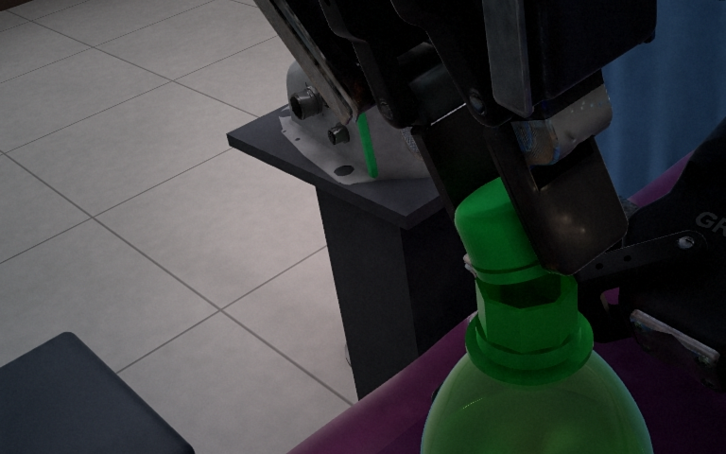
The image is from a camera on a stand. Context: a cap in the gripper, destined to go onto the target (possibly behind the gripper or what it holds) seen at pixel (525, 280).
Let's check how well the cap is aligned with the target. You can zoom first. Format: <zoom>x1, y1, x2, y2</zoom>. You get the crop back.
<zoom>440, 170, 660, 390</zoom>
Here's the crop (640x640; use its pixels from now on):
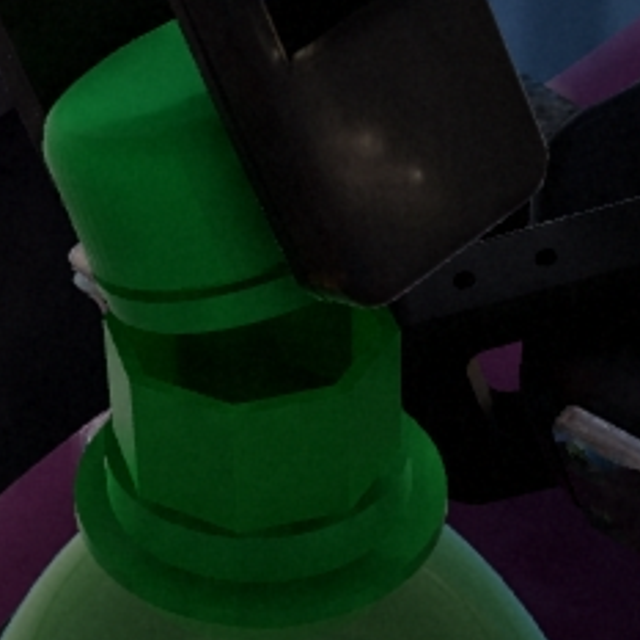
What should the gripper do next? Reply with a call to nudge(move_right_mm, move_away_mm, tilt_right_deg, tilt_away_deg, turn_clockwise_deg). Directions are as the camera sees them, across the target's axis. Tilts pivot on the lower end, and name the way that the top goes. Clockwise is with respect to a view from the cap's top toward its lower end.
nudge(-2.2, -2.3, 18, -10, 0)
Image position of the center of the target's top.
(249, 322)
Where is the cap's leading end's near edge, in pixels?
(267, 319)
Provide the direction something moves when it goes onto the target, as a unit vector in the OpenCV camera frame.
[0.14, 0.83, 0.54]
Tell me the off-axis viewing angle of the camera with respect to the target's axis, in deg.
53°
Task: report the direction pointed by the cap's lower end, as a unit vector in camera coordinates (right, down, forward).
[0.41, 0.86, 0.31]
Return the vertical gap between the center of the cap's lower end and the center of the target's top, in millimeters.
7 mm
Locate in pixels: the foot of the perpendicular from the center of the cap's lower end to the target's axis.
(246, 252)
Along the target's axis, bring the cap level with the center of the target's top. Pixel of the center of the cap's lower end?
(276, 304)
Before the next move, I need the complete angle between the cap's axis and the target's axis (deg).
21°
